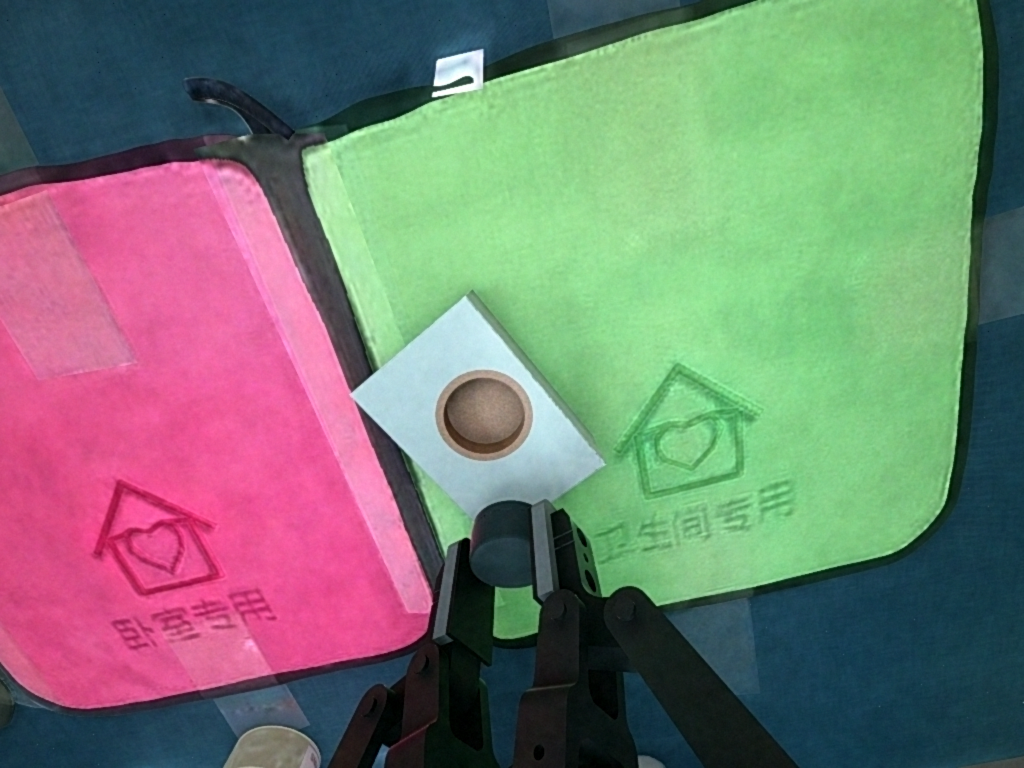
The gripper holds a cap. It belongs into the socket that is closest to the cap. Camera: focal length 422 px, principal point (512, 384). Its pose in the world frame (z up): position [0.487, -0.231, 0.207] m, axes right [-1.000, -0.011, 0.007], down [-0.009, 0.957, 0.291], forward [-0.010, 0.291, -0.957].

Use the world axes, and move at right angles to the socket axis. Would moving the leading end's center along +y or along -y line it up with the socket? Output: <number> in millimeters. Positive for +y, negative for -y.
-33.2
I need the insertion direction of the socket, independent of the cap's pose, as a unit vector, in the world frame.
[0.00, 0.00, -1.00]
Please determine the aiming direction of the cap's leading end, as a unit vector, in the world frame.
[-0.01, -0.24, -0.97]
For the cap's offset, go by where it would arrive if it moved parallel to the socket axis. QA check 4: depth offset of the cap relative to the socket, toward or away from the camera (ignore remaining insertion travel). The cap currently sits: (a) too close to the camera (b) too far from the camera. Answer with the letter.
b
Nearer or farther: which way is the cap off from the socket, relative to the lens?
Farther
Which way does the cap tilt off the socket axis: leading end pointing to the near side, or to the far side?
Near side
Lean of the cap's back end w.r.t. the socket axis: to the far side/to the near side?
Far side
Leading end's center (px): (511, 526)
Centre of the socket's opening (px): (484, 416)
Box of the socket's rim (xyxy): [443, 377, 524, 453]
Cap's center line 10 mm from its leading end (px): (510, 547)
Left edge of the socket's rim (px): (443, 414)
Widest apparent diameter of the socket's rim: 81 px
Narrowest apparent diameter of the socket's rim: 76 px
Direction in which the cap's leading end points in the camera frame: [0.01, -0.51, 0.86]
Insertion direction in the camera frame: [-0.01, -0.29, 0.96]
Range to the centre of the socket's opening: 18.3 cm
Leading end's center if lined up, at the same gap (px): (479, 447)
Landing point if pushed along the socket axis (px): (510, 485)
